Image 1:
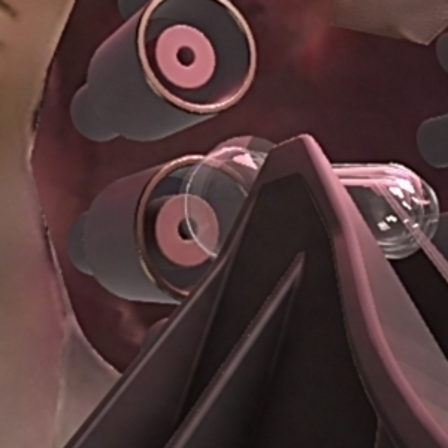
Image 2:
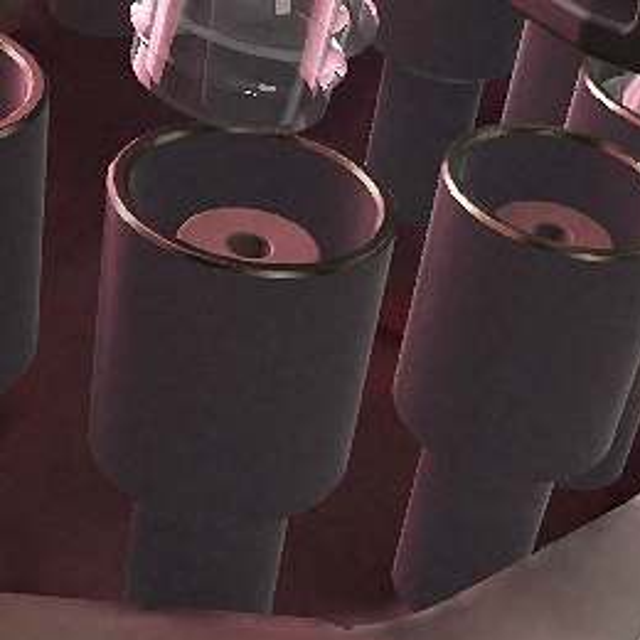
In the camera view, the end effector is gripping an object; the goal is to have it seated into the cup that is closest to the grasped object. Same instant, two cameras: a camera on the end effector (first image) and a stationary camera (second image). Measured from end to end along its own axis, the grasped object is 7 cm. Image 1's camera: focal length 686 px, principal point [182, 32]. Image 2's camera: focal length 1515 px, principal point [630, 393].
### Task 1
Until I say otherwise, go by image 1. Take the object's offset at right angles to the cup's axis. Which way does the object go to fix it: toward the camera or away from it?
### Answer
Away from the camera, 1.4 mm.

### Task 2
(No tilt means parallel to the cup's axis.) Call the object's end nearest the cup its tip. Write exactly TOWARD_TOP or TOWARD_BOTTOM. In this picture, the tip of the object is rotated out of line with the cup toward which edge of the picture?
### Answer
TOWARD_TOP

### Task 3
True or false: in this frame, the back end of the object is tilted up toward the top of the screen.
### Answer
False

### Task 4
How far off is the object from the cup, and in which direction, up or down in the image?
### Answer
5.2 mm up

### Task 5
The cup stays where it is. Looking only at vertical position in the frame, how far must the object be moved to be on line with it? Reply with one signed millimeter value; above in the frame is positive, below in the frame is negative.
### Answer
-5.2 mm

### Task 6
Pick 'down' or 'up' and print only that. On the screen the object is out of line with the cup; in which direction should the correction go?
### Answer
down
